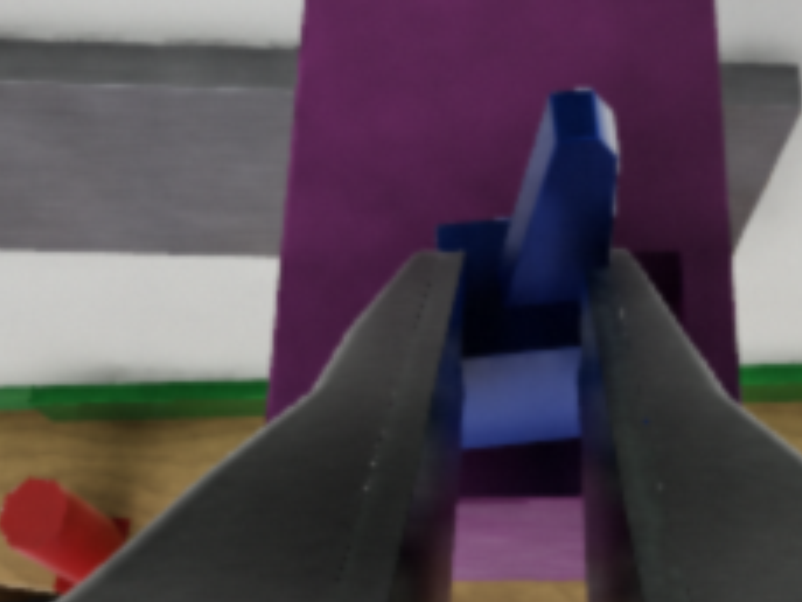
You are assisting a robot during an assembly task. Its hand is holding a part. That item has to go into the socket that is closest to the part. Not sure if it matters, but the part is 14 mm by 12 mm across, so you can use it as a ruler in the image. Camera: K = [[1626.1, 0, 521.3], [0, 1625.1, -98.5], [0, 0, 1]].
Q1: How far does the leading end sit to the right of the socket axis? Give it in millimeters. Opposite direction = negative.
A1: -8
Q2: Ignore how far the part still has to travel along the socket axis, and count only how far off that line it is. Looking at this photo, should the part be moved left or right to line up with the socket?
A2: It should be moved right.
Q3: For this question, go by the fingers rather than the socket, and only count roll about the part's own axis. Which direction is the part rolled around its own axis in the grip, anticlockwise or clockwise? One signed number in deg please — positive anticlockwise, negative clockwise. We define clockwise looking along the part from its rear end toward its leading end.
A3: 7
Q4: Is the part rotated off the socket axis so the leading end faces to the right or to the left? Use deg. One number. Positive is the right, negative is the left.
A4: -4
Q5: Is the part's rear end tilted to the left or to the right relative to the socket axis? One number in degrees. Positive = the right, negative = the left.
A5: 4
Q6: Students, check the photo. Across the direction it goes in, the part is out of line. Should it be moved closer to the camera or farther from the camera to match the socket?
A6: Farther
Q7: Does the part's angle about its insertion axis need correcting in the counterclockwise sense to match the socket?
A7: No.
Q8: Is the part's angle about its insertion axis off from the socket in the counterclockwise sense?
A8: Yes.
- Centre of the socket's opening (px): (602, 321)
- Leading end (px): (527, 380)
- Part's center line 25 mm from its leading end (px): (523, 290)
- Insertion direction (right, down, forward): [0.08, 0.54, 0.84]
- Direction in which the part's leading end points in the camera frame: [0.02, 0.55, 0.83]
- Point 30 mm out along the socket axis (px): (590, 206)
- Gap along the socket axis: 1 mm
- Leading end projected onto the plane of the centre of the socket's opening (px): (527, 382)
